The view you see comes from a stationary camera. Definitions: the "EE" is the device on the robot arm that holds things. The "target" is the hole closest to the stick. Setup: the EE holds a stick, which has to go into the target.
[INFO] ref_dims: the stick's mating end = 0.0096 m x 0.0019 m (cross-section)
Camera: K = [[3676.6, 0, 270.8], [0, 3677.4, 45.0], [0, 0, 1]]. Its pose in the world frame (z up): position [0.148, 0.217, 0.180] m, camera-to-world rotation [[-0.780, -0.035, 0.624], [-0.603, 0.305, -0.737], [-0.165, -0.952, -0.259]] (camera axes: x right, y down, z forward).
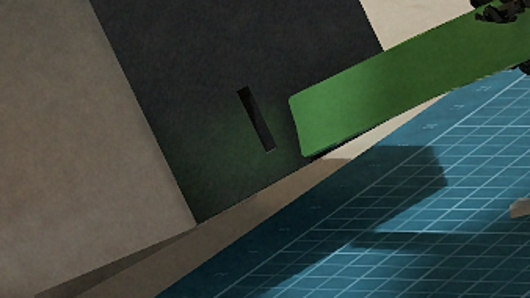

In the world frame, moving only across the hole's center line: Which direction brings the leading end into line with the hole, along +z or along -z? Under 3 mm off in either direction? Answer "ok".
+z
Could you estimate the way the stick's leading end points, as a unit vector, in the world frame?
[0.93, -0.01, -0.38]
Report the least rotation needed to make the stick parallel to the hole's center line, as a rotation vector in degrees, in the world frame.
[0, -1, 1]
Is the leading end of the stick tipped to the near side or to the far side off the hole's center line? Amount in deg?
1° to the far side
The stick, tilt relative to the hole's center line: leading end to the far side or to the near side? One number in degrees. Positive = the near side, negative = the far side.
-1
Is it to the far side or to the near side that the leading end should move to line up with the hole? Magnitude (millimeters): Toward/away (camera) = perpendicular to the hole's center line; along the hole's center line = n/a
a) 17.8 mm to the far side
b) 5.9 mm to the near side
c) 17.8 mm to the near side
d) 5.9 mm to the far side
b
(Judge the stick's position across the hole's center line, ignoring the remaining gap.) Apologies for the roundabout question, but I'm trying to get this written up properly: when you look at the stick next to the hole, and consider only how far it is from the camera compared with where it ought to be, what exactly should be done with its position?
Move it closer to the camera
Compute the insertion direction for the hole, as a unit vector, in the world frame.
[0.93, 0.00, -0.36]
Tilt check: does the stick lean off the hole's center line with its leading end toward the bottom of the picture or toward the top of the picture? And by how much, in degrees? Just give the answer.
1° down
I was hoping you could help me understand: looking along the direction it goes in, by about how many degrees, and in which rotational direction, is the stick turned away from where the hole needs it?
15° clockwise
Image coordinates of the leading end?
[298, 127]
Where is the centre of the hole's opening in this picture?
[257, 119]
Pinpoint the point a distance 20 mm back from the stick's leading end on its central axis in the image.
[387, 86]
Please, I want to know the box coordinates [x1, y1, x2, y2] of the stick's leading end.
[285, 97, 311, 157]
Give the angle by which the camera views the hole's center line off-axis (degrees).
47
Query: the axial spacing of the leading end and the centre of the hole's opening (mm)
1.6
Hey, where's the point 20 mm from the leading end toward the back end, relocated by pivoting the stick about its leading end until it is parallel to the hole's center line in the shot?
[389, 87]
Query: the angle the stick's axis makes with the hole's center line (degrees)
1
